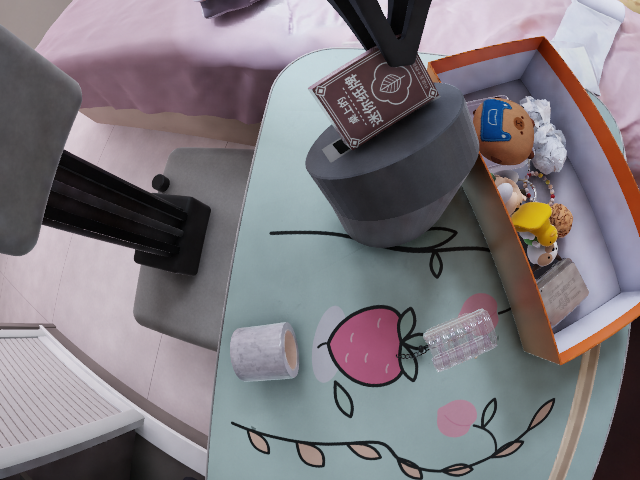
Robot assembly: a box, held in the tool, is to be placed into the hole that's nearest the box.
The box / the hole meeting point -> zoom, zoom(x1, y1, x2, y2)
zoom(290, 10, 510, 230)
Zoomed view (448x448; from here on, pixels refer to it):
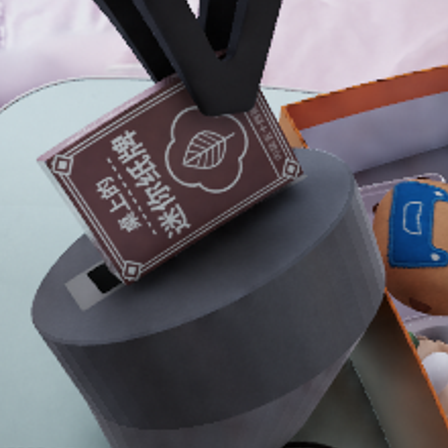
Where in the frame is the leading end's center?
(207, 222)
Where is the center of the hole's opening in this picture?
(182, 229)
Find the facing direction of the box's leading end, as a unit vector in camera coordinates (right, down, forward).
[0.55, 0.69, 0.48]
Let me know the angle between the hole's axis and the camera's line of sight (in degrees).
69
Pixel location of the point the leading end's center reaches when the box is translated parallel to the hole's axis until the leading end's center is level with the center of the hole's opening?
(210, 230)
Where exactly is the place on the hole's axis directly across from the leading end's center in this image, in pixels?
(178, 221)
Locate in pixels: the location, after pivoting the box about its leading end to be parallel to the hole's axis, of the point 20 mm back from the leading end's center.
(176, 163)
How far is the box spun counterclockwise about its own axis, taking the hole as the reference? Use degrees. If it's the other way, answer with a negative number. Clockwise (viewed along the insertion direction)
1
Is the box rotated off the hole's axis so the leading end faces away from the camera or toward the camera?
Toward
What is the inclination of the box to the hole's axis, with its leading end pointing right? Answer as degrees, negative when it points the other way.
3
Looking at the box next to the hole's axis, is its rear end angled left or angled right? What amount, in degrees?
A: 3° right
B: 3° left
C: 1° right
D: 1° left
B
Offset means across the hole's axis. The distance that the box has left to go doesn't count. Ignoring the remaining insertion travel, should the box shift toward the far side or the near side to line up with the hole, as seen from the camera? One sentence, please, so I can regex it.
It should shift toward the far side.
